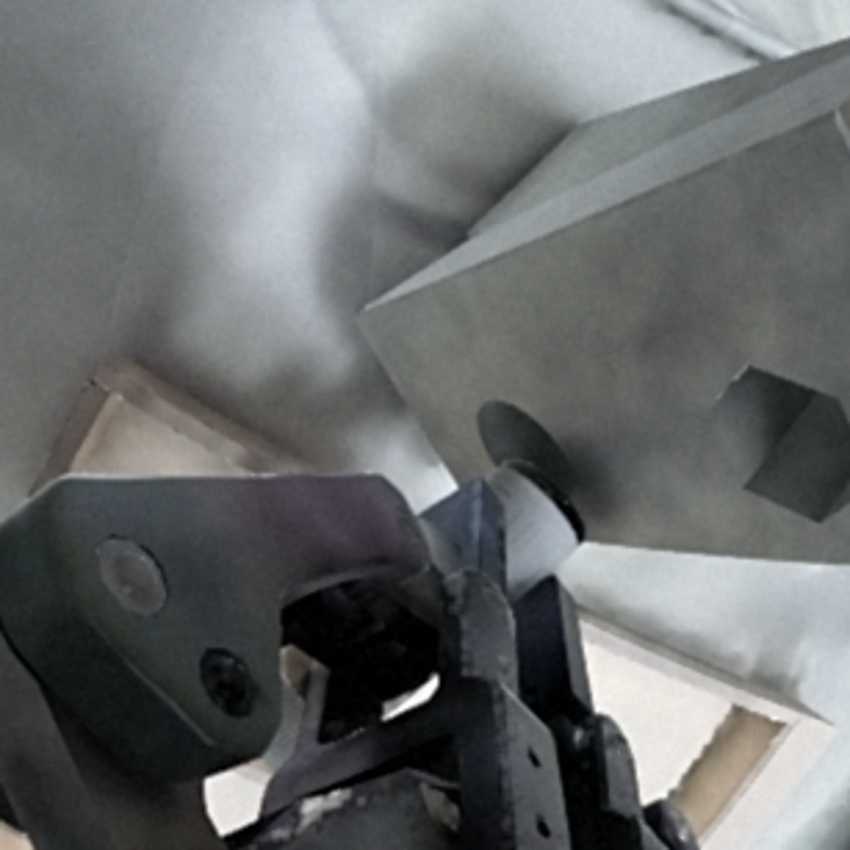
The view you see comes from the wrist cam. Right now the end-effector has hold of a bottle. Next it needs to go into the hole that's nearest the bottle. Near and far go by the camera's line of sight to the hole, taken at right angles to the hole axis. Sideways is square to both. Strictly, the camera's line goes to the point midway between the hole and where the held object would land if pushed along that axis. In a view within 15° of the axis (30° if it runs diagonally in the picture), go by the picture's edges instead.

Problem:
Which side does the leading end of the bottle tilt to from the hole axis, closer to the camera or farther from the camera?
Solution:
closer
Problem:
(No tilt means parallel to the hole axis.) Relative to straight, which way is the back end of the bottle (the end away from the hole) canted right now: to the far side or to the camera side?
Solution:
Far side
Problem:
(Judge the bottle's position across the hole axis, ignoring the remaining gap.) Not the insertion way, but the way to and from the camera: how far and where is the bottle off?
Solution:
2.5 mm too close to the camera
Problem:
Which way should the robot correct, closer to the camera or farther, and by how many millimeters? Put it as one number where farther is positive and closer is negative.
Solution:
+2.5 mm
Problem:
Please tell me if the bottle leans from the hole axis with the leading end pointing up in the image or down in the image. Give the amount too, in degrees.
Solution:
up, 1°
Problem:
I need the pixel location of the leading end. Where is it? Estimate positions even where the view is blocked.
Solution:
(549, 497)
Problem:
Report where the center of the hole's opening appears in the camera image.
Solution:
(525, 457)
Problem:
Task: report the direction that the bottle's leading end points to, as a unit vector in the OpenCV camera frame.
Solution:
[0.76, -0.57, 0.31]
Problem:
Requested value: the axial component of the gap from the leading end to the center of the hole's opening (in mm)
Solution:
3.3 mm
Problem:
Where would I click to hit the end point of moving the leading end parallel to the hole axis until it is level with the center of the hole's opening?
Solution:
(559, 487)
